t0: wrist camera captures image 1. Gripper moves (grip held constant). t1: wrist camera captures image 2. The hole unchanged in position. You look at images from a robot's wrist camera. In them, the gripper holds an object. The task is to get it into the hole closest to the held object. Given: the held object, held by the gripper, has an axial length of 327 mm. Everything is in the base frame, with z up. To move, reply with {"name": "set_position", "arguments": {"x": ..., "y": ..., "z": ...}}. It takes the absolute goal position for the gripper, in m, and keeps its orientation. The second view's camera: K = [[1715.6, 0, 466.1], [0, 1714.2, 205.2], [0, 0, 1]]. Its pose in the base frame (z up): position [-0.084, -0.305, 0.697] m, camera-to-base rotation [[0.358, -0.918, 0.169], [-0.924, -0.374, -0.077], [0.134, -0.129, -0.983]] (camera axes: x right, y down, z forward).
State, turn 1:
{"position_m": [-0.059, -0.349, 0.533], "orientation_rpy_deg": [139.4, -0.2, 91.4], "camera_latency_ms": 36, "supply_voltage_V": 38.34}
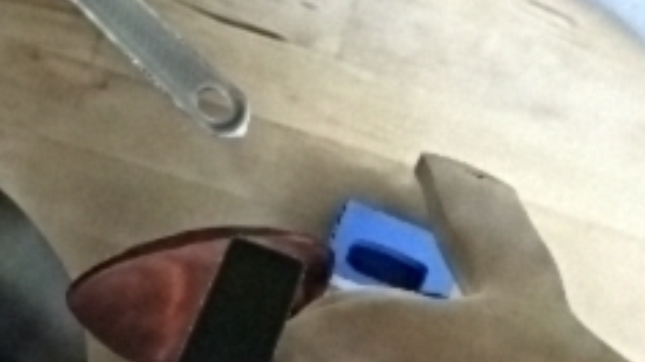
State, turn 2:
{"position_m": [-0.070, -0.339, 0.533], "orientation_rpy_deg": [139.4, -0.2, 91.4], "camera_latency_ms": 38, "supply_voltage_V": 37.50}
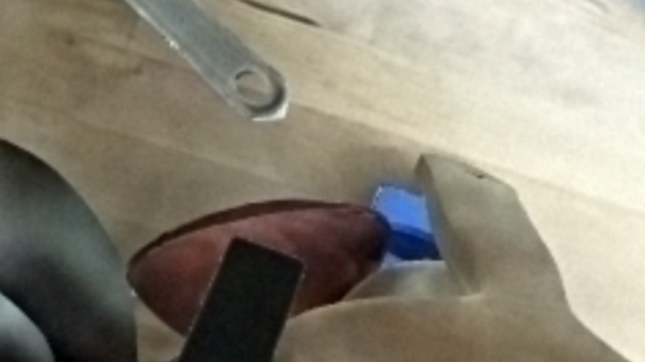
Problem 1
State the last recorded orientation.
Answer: [139.4, -0.2, 91.4]
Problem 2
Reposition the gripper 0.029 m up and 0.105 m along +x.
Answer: {"name": "set_position", "arguments": {"x": 0.035, "y": -0.339, "z": 0.562}}
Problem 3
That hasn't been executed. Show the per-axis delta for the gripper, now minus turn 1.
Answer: [-0.011, 0.010, 0.000]
